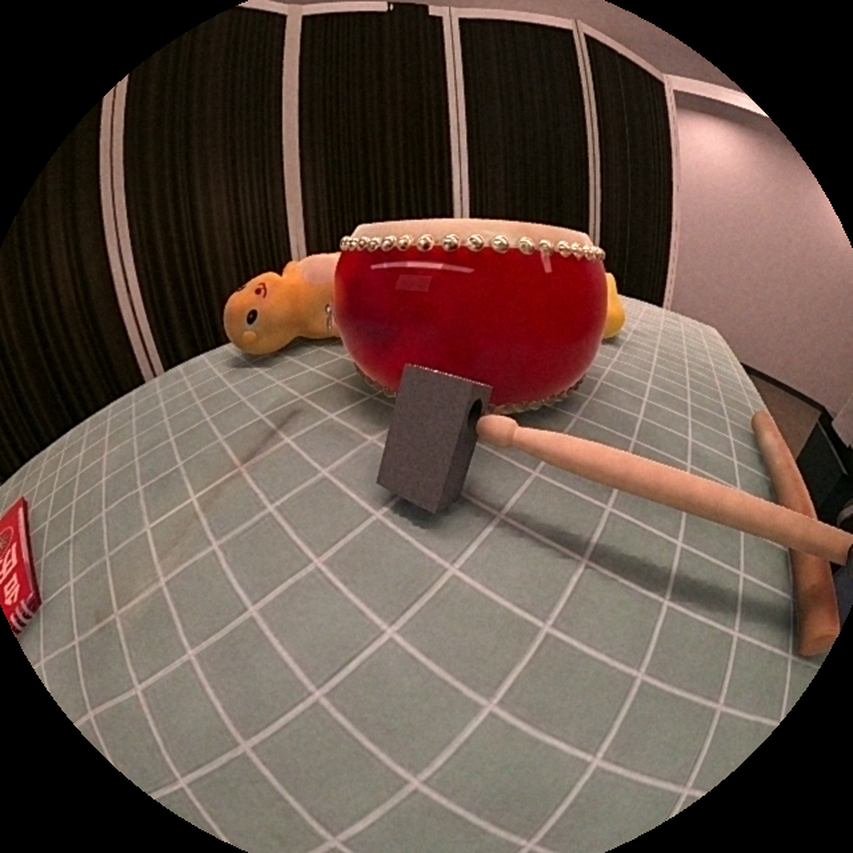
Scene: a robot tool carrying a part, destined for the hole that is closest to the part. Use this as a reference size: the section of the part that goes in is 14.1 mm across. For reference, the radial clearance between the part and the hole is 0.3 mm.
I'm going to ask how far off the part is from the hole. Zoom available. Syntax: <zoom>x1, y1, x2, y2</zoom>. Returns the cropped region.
<zoom>450, 330, 620, 500</zoom>
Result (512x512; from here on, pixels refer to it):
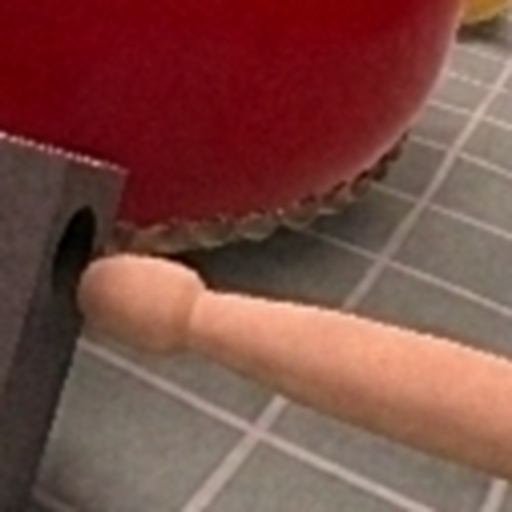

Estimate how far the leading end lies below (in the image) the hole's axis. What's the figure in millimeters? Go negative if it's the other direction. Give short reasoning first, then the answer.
Leading end at (84, 285), hole at (74, 252)
Gap along the axis ≈ 2.2 mm
Pushed straight in, it lands at (71, 280)
Its miss has a component of 27.0 px toward the bottom of the picture
Scale that way ≈ 6.57 px/mm
Offset = 27.0 / 6.57 = 4.1 mm
Final answer: 4.1

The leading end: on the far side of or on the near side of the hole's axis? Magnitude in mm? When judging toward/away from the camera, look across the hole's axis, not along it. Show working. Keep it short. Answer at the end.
Leading end at (84, 285), hole at (74, 252)
Gap along the axis ≈ 2.2 mm
Pushed straight in, it lands at (71, 280)
Its miss has a component of 6.2 px to the far side
Scale that way ≈ 2.32 px/mm
Offset = 6.2 / 2.32 = 2.7 mm
Final answer: 2.7 mm to the far side

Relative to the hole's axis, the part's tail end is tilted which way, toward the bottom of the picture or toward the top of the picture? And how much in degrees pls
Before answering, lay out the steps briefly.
Leading end at (84, 285)
50 mm back along its center line: (401, 386)
If it were straight, that would be at (398, 397)
The difference has a component of 11.2 px toward the top of the picture
At about 7.24 px/mm, that's 11.2 / 7.24 = 1.5 mm
Its tail end leans asin(1.5 / 50) = 2° that way, so its leading end points toward the bottom of the picture
Final answer: 2° up

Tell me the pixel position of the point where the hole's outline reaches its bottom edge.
(58, 299)

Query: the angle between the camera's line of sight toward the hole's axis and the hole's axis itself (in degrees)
69

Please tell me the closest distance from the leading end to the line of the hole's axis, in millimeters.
4.9

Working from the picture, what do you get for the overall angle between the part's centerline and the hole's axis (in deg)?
2
